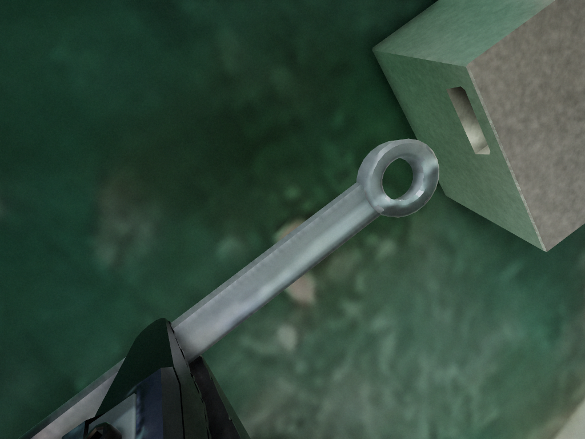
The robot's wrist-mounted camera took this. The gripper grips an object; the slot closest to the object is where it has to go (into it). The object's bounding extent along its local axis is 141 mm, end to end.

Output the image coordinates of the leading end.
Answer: (430, 154)
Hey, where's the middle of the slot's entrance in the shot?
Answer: (469, 122)
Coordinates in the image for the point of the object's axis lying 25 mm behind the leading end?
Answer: (342, 221)
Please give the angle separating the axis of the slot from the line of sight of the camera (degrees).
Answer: 67
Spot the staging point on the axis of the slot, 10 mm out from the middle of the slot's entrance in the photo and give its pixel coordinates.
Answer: (436, 147)
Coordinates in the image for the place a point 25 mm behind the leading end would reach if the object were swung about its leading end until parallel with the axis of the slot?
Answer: (341, 219)
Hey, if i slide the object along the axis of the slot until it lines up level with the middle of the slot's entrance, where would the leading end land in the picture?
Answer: (479, 118)
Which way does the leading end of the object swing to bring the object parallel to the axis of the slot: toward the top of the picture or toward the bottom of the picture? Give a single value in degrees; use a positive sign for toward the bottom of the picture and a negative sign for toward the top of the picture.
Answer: +1
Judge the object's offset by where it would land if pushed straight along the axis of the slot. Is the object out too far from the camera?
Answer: No
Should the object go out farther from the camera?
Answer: Yes
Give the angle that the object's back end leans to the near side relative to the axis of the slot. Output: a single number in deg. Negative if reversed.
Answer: -1
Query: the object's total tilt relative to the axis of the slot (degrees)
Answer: 2
